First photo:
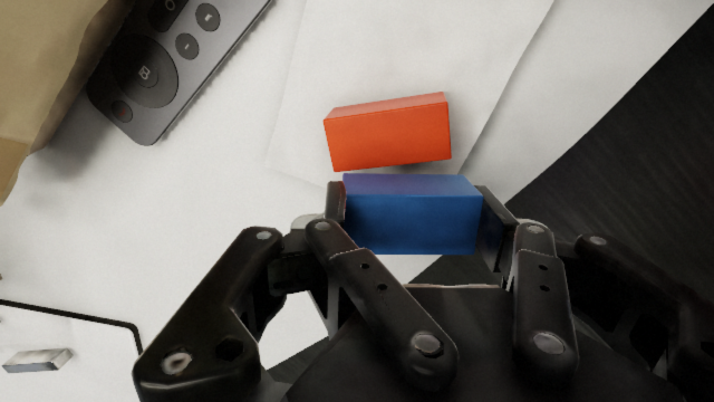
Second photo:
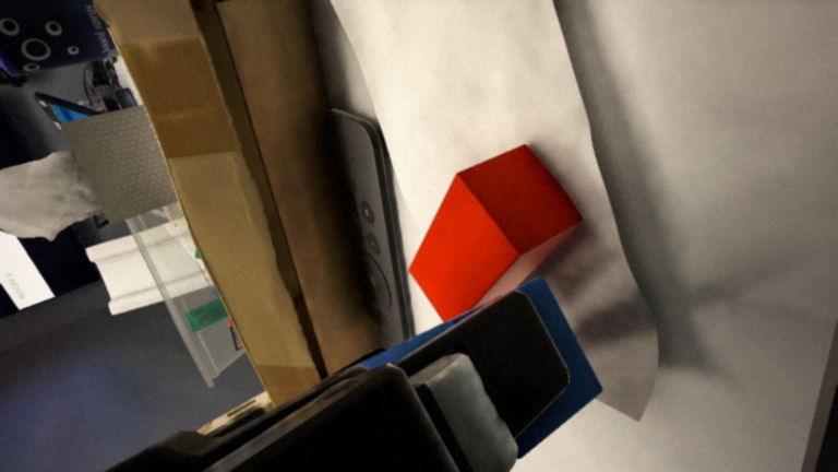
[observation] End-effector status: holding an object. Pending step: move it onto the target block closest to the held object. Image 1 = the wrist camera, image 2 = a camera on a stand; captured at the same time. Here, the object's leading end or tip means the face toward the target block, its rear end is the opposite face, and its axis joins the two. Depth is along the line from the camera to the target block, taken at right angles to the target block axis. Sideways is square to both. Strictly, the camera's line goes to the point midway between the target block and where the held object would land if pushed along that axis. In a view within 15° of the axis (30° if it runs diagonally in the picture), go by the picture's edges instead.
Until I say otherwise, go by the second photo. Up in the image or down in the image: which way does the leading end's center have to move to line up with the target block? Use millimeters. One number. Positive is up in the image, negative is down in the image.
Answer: 29

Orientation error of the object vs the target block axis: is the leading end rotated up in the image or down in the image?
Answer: Down

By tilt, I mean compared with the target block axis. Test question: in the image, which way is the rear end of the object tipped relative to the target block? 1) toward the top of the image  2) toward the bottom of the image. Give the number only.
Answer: 1

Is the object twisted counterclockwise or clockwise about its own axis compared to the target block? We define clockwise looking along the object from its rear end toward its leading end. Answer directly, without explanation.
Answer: Clockwise

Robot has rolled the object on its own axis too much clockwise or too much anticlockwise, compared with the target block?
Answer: clockwise

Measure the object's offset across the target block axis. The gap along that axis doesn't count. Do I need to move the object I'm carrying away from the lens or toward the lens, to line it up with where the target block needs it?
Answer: I need to move it away from the lens.

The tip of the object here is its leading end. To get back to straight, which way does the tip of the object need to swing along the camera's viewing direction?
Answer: Toward the camera
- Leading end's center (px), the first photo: (401, 200)
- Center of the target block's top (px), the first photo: (387, 139)
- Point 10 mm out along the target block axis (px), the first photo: (385, 146)
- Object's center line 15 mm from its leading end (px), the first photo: (406, 213)
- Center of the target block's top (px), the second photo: (452, 264)
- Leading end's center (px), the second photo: (496, 355)
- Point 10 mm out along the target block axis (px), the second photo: (426, 278)
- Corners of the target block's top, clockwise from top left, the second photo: (454, 171), (521, 256), (450, 334), (406, 269)
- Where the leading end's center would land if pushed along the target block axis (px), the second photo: (515, 341)
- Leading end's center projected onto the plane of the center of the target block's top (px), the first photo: (402, 193)
